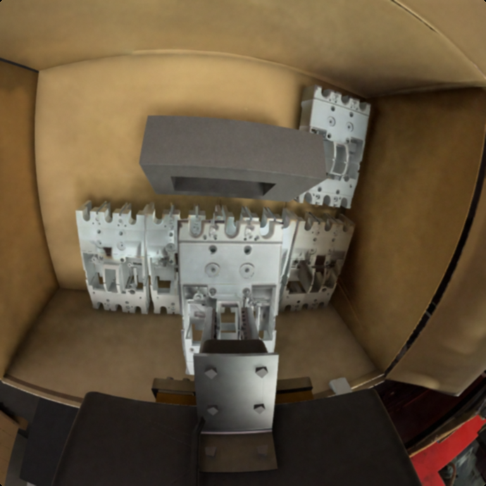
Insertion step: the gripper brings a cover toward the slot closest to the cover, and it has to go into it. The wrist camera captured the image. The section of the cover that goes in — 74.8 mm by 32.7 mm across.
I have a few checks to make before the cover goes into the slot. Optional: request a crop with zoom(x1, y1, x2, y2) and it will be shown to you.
zoom(140, 120, 410, 390)
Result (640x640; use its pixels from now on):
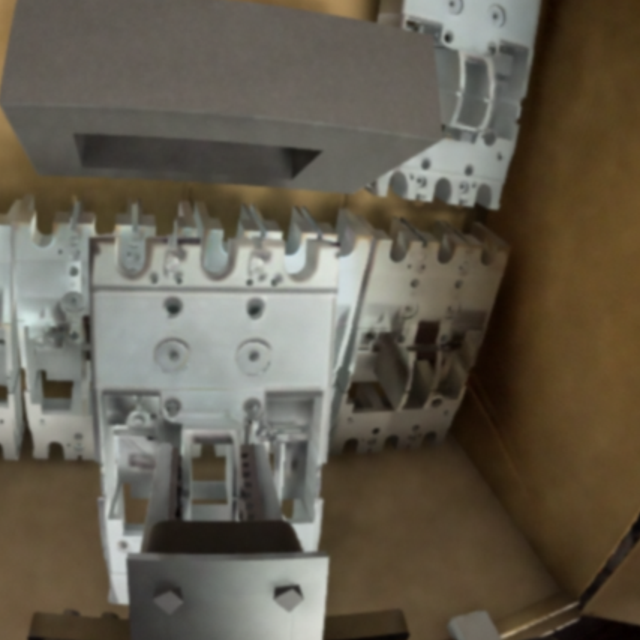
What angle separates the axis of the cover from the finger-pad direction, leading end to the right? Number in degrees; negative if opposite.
0
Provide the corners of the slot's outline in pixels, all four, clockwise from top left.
(72, 133), (323, 150), (291, 179), (82, 167)
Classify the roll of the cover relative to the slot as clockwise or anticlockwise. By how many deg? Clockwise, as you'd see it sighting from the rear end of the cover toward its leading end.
7° anticlockwise
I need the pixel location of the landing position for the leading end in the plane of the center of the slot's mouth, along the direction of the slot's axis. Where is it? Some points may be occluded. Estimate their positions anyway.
(216, 155)
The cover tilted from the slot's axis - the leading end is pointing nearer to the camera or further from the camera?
nearer
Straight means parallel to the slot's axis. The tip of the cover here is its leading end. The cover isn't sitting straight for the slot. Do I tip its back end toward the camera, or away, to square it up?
Toward
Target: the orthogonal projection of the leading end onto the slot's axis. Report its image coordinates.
(191, 238)
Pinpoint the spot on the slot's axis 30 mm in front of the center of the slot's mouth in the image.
(191, 245)
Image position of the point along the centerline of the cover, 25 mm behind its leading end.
(212, 314)
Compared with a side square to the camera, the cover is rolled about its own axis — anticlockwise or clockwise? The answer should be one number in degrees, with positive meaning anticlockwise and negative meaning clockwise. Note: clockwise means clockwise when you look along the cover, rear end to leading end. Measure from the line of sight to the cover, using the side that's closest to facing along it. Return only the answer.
-1
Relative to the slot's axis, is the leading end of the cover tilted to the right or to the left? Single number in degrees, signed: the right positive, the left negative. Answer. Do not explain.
0
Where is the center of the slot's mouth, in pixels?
(194, 157)
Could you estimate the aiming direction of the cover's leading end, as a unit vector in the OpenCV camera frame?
[0.03, -0.99, -0.13]
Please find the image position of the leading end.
(214, 237)
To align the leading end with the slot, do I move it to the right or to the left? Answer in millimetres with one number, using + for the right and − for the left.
-7.2
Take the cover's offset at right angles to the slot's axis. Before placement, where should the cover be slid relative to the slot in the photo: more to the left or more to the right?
It should be slid more to the left.
